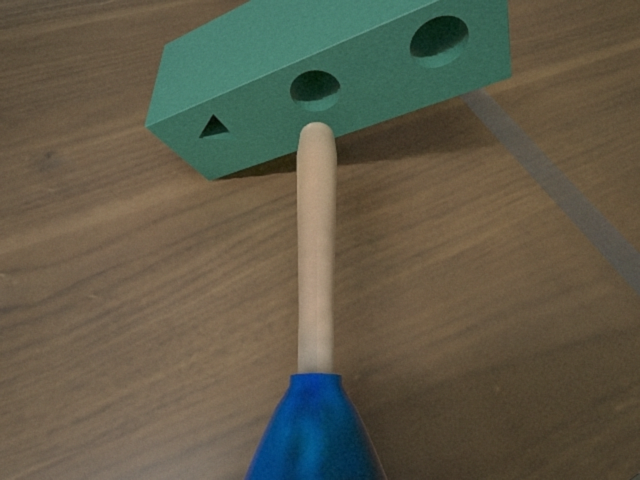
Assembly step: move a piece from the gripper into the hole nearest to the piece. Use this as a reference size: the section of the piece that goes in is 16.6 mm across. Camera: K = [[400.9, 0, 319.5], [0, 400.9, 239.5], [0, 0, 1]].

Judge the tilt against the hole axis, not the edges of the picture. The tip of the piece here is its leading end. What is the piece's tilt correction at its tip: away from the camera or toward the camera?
The tip needs 5° away from the camera.

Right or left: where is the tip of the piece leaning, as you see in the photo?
right

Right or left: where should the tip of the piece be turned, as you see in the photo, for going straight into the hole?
left

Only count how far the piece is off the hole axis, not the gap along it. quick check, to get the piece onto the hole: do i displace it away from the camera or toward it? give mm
toward the camera, 3.9 mm

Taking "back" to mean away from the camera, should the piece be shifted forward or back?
forward

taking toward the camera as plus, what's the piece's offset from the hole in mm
-3.9 mm
